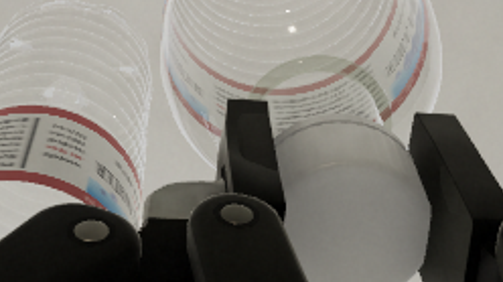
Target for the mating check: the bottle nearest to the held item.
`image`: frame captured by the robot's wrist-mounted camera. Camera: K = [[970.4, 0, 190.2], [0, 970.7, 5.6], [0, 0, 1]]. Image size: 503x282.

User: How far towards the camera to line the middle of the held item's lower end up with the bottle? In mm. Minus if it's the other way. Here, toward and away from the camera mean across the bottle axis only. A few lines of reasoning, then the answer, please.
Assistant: Leading end at (333, 188), bottle at (316, 127)
Gap along the axis ≈ 25.1 mm
Pushed straight on, it lands at (315, 119)
Its miss has a component of 8.2 px closer to the camera
Scale that way ≈ 4.55 px/mm
Offset = 8.2 / 4.55 = 1.8 mm
Answer: -1.8
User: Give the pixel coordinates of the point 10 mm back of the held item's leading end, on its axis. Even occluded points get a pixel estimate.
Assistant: (342, 220)
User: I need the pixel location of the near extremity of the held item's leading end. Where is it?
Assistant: (314, 116)
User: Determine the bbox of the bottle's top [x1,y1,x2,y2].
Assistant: [240, 57, 392, 193]
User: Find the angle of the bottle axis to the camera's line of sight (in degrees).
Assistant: 29 degrees
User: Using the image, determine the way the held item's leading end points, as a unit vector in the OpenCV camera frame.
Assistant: [-0.01, -0.34, 0.94]
